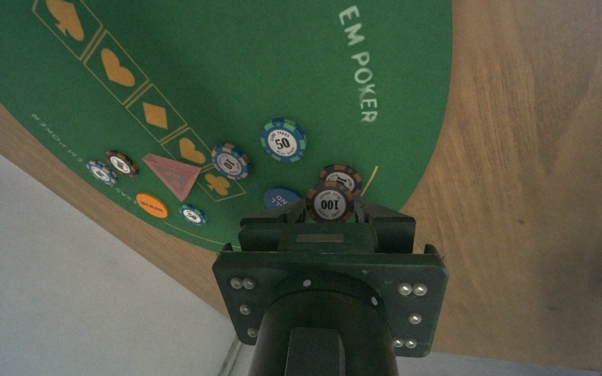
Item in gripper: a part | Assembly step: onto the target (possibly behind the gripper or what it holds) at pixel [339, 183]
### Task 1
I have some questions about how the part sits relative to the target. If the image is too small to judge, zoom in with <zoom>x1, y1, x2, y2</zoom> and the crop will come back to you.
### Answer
<zoom>270, 130, 380, 240</zoom>
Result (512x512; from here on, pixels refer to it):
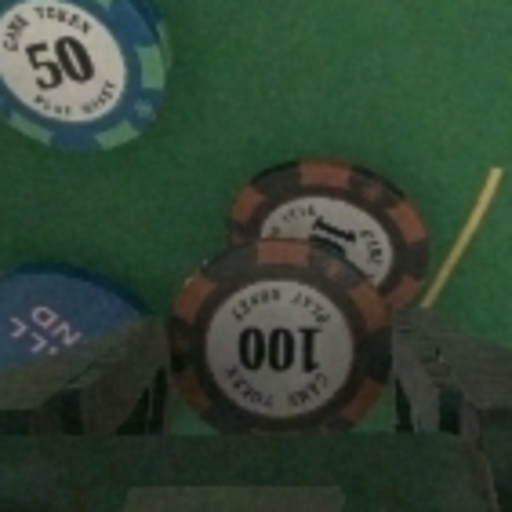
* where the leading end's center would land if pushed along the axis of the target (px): x=308, y=248
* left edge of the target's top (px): x=225, y=220

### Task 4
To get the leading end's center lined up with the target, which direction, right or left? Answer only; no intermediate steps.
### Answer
right

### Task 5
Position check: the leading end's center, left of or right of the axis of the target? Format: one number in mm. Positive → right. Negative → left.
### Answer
-3.1
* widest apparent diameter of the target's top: 208 px
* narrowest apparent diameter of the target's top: 153 px
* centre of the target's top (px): x=324, y=250

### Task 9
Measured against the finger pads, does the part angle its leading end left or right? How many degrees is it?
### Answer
Hard to tell from this view: somewhere between 13.0° left and 32.0° right. I'd look again from closer, or from another side.
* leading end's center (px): x=279, y=343
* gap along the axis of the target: 26.1 mm

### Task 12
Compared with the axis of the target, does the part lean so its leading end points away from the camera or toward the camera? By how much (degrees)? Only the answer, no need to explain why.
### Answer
away, 26.3°

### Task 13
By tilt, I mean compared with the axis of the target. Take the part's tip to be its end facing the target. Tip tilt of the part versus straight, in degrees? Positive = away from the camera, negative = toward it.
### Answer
+26.3°
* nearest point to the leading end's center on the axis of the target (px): x=296, y=345
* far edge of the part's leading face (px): x=254, y=441
